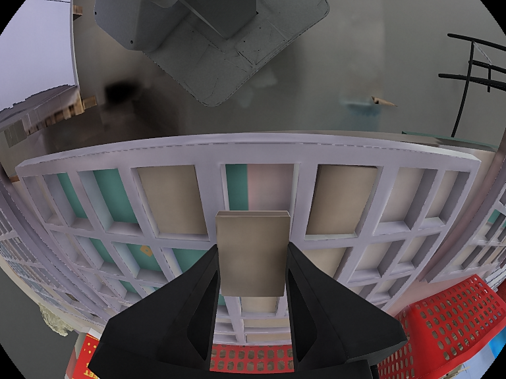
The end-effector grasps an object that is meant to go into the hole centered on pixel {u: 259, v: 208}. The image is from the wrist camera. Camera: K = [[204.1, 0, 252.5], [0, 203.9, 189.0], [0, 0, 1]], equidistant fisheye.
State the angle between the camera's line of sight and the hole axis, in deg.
38
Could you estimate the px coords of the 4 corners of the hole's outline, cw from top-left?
(219, 163), (300, 163), (289, 241), (229, 241)
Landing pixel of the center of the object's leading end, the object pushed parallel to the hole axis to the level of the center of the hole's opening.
(253, 234)
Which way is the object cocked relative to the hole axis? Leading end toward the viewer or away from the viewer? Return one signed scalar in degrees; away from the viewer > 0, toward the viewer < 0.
20
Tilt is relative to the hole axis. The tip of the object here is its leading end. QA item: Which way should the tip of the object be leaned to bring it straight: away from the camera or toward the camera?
The tip should be leaned 20° toward the camera.
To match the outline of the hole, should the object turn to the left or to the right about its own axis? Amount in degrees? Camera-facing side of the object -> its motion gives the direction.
1 degree left
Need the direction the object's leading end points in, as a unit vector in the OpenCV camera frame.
[0.01, -0.21, 0.98]
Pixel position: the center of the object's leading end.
(252, 252)
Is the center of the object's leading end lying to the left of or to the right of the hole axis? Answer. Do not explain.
Left
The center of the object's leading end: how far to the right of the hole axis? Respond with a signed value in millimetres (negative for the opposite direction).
-4
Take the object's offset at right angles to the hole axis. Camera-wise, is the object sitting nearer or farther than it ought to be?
farther
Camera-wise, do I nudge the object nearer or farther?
nearer
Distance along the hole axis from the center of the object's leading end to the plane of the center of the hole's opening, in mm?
15 mm
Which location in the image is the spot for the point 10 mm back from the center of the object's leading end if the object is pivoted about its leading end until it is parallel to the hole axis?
(252, 266)
